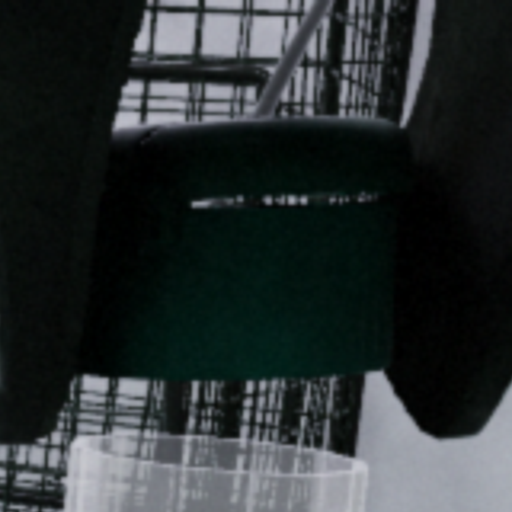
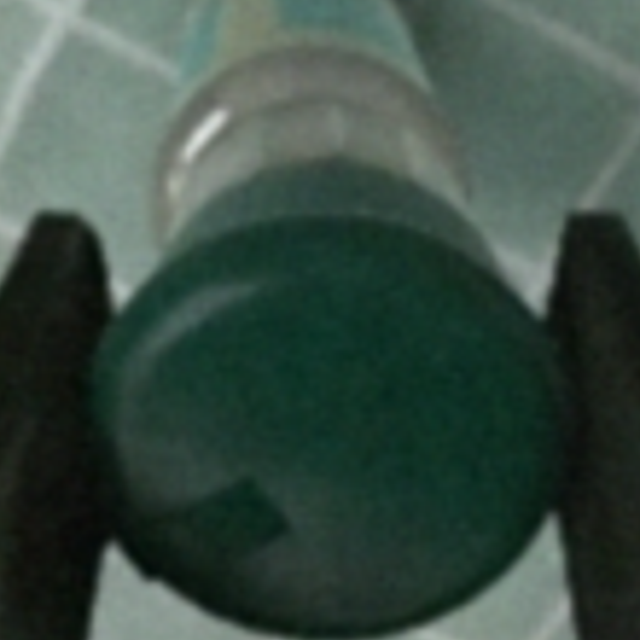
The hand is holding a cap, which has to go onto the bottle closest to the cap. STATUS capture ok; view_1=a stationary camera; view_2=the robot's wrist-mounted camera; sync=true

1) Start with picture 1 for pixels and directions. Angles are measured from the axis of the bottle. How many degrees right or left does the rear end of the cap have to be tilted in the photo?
5° right.
